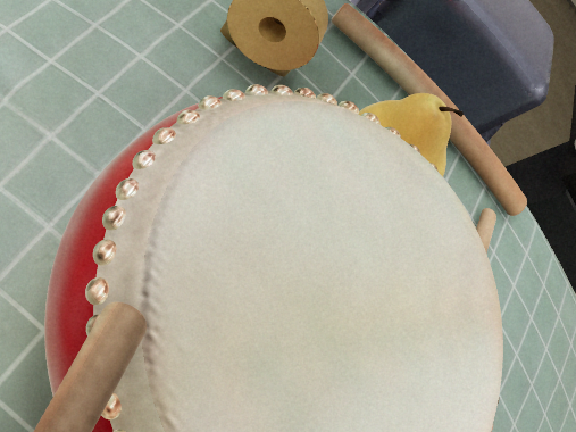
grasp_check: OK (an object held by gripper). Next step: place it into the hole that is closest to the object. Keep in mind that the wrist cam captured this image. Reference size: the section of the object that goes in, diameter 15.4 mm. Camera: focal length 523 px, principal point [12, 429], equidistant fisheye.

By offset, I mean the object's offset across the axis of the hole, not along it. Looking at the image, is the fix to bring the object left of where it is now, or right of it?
The fix is to bring it left.
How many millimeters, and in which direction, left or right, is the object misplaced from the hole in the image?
15 mm, right
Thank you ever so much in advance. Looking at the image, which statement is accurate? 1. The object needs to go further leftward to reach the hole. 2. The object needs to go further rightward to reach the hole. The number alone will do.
1
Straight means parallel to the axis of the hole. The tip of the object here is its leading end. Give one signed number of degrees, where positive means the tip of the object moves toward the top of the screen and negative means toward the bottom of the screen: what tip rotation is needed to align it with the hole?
-9
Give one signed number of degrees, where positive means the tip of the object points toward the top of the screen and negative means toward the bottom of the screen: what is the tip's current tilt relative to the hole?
9
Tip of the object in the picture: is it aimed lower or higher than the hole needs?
higher
